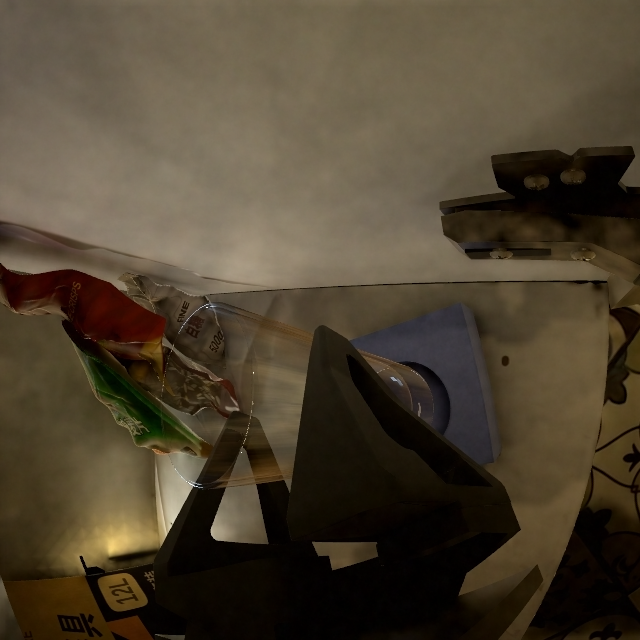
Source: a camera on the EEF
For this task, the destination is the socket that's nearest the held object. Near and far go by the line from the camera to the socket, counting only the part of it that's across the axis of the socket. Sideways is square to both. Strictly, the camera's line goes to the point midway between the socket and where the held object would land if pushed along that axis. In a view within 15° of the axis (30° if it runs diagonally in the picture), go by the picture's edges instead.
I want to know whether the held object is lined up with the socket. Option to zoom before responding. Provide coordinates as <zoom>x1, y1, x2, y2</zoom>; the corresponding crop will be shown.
<zoom>140, 250, 530, 640</zoom>
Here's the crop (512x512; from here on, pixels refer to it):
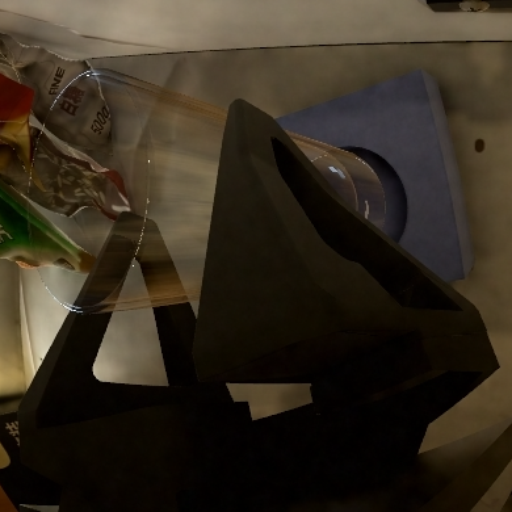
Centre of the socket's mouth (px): (347, 208)
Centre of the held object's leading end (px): (330, 209)
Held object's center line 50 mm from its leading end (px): (266, 206)
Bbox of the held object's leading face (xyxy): [281, 150, 386, 268]
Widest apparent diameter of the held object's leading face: 118 px
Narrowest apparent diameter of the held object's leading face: 104 px
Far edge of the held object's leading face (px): (282, 220)
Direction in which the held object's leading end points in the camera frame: [0.64, 0.24, 0.73]
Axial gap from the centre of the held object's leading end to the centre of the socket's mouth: 5.5 mm
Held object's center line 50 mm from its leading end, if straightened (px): (266, 223)
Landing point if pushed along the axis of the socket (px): (336, 208)

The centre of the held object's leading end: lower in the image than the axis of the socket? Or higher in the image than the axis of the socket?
Higher

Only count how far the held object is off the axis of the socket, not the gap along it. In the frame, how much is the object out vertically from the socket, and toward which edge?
1.6 mm, toward the top edge

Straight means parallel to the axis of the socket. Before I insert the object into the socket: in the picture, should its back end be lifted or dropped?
Dropped

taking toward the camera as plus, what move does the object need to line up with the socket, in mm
+5.7 mm

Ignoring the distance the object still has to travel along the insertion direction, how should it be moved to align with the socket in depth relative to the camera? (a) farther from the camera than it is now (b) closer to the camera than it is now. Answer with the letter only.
b
